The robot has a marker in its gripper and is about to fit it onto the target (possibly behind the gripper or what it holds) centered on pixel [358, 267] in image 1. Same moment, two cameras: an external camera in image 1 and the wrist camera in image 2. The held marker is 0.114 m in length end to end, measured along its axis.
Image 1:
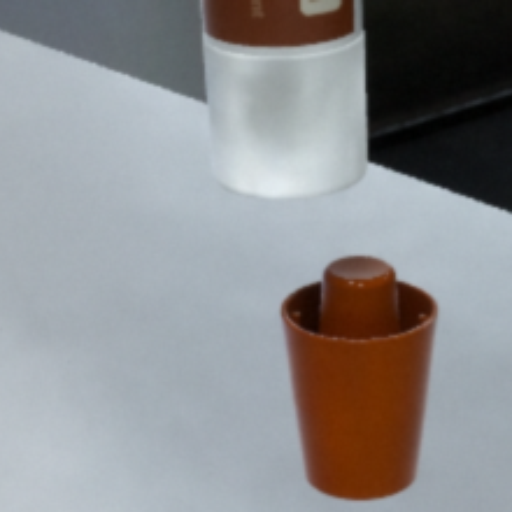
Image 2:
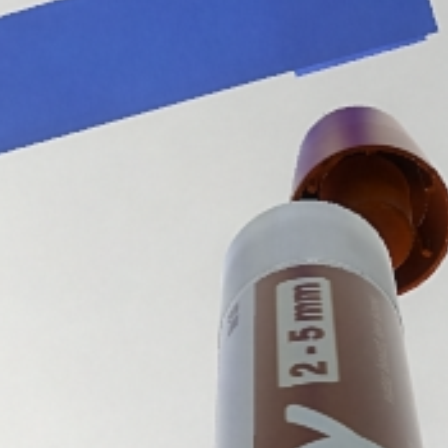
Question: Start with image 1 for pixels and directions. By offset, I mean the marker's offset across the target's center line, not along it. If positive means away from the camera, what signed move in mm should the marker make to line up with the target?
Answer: +3 mm

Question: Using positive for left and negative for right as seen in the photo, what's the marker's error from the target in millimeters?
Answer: +8 mm
